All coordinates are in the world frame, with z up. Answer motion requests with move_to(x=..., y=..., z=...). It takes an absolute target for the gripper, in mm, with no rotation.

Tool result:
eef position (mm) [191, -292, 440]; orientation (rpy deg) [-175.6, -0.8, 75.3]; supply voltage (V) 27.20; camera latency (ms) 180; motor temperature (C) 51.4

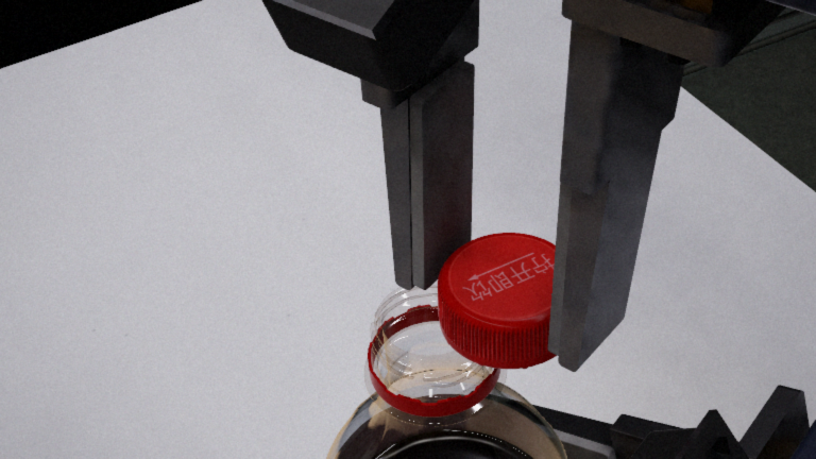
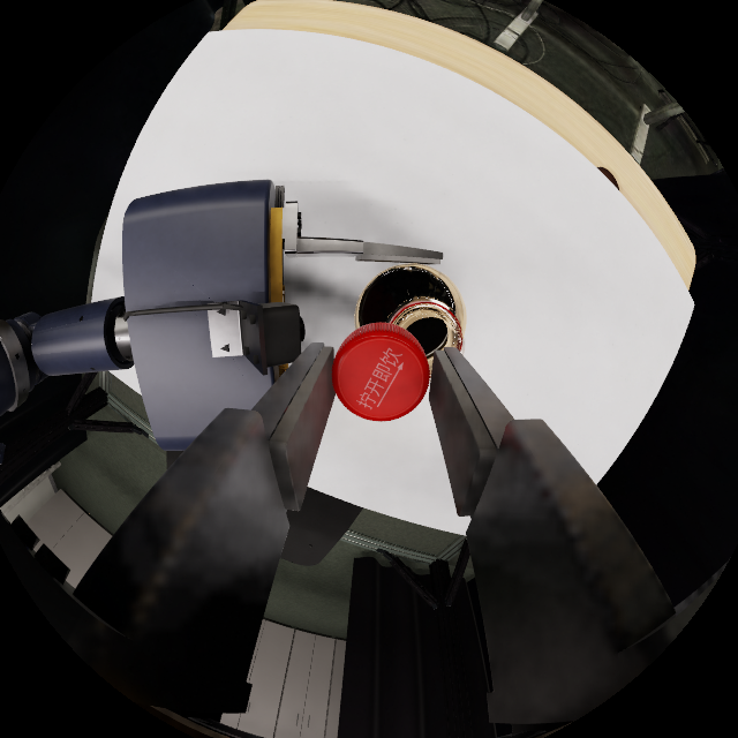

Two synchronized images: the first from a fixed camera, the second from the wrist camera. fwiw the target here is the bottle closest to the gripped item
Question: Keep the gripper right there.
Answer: move_to(x=191, y=-292, z=440)
